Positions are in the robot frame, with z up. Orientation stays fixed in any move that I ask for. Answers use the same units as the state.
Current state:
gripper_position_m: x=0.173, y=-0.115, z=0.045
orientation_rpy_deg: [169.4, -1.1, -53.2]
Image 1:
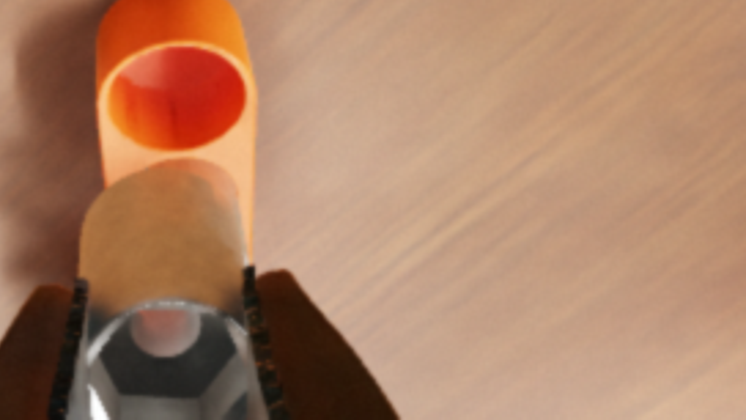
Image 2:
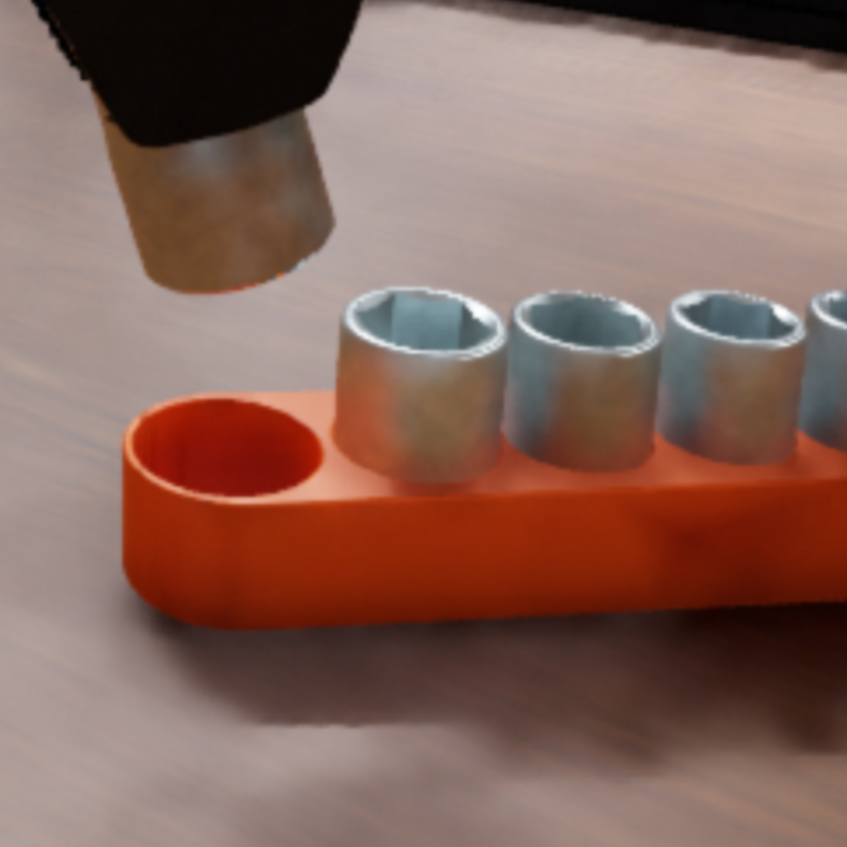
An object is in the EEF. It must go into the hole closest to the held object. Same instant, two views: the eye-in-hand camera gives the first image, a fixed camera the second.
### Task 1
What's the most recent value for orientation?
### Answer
[169.4, -1.1, -53.2]
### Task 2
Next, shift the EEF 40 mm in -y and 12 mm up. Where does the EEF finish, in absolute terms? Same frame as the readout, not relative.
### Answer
x=0.173, y=-0.155, z=0.057
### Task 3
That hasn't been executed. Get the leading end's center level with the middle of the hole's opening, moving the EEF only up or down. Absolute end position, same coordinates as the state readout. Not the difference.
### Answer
x=0.173, y=-0.115, z=0.026
